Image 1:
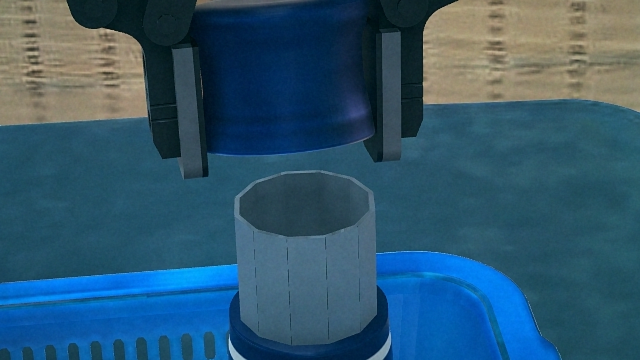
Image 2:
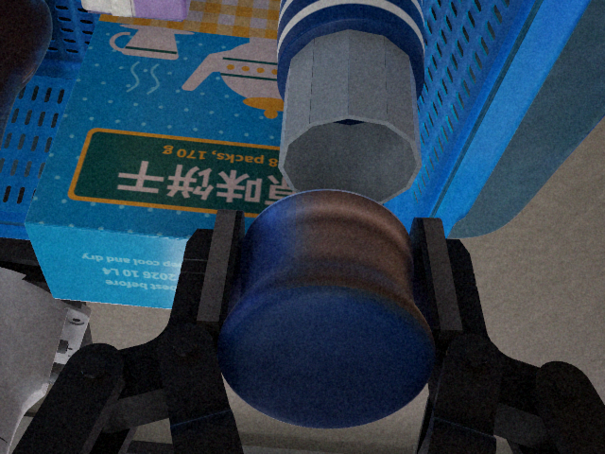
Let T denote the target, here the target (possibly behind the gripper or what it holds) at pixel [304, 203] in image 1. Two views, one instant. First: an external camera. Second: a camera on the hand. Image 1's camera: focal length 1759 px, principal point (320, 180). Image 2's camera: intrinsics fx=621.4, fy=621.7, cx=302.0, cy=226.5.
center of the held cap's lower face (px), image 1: (288, 139)
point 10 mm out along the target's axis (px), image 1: (303, 172)
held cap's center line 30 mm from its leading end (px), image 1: (278, 29)
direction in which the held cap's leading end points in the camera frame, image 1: [0.09, 0.98, 0.18]
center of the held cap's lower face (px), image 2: (326, 260)
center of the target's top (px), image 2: (349, 166)
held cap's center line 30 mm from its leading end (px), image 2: (325, 342)
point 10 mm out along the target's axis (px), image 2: (349, 194)
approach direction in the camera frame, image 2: [0.05, -0.82, 0.57]
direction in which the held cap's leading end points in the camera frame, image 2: [0.04, -0.60, 0.80]
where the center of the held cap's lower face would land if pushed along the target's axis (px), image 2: (328, 186)
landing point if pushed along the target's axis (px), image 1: (292, 222)

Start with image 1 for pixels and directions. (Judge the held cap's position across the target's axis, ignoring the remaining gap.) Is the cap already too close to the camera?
Yes

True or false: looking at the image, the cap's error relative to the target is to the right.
False

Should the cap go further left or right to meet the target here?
right

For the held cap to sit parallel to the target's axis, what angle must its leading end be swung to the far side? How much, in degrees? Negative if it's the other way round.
18

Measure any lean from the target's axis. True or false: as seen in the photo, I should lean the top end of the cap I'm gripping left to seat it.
False

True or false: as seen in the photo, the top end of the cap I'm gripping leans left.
True

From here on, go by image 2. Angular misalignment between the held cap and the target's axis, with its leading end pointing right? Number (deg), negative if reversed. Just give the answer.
-1

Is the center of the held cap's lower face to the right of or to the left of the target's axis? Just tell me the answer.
left

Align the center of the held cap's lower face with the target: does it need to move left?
no
